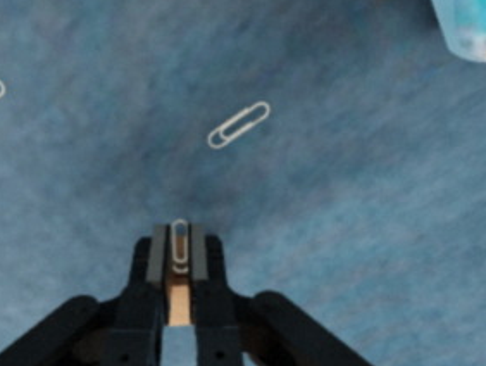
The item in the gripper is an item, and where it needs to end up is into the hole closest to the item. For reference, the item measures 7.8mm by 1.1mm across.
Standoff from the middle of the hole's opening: 0.2 mm
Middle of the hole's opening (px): [182, 276]
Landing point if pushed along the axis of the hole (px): [181, 272]

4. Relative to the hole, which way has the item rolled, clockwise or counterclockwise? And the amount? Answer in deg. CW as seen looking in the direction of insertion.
Hard to tell from this view: probably between 7° clockwise and 27° counterclockwise. A closer look or another angle would help.
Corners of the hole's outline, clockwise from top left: [172, 274], [192, 274], [192, 277], [171, 278]

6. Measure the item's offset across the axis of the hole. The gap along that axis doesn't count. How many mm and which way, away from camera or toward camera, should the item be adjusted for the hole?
2.4 mm toward the camera.
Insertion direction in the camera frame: [0.01, 0.77, 0.64]

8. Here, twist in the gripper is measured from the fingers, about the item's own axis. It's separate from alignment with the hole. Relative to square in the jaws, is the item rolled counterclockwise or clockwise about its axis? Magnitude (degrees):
Unclear from this view: probably between 10° clockwise and 24° counterclockwise. A closer look or another angle would help.
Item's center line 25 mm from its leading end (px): [179, 227]
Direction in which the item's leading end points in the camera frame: [0.00, 0.75, 0.66]
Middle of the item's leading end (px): [181, 272]
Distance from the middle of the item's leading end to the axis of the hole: 2.4 mm
